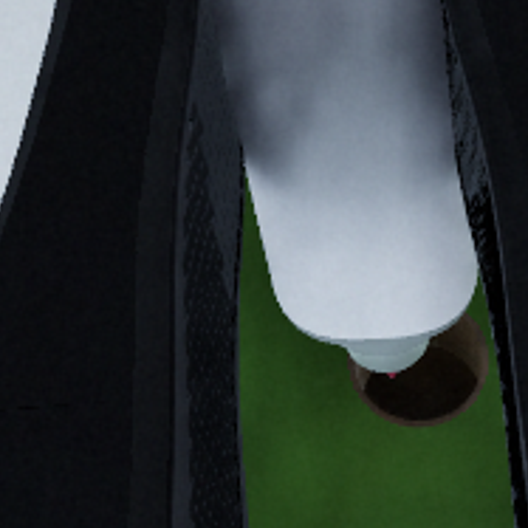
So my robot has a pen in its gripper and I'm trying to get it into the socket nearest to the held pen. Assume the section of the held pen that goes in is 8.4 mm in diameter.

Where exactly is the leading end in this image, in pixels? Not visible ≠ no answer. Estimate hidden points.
[392, 374]
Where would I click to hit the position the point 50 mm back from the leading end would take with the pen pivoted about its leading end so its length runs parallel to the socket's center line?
[360, 138]
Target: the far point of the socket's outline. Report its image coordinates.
[411, 300]
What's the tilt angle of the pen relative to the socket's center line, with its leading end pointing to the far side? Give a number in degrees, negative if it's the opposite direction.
-7
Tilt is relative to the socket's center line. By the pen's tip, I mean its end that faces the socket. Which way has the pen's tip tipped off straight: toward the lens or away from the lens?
Toward the lens, by 7°.
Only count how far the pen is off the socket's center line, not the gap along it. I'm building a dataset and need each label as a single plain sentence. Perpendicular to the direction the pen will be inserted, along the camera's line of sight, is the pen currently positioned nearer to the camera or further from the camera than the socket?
It is positioned nearer to the camera.
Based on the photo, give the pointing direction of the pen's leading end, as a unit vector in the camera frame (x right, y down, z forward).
[0.12, 0.52, 0.84]
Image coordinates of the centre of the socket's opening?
[418, 359]
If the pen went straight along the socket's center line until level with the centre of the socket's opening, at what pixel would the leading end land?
[393, 380]
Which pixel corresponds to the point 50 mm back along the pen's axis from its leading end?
[347, 60]
